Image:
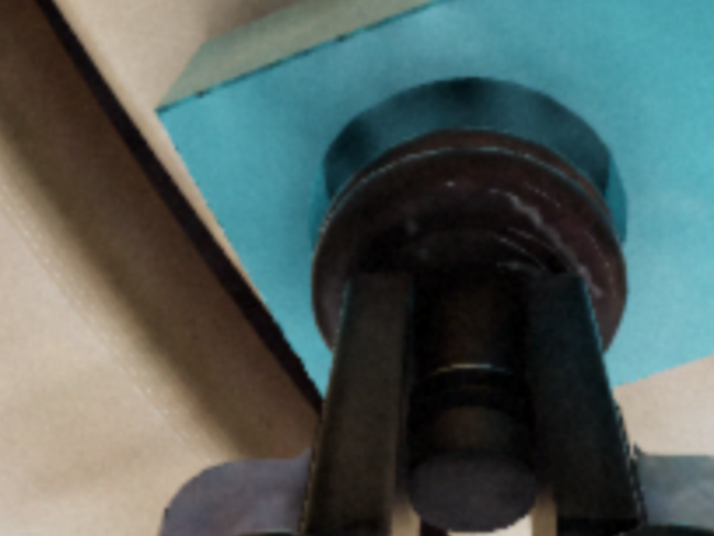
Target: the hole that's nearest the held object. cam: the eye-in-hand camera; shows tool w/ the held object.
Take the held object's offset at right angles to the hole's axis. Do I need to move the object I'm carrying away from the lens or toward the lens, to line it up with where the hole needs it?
I need to move it toward the lens.

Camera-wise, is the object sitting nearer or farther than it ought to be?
farther
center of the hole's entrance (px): (468, 229)
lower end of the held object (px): (468, 257)
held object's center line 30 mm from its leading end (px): (470, 430)
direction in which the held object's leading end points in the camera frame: [0.00, -0.43, 0.90]
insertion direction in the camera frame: [-0.01, -0.43, 0.90]
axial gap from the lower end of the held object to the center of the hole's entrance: 2.4 mm
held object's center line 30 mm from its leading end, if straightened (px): (472, 430)
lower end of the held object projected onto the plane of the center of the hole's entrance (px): (468, 246)
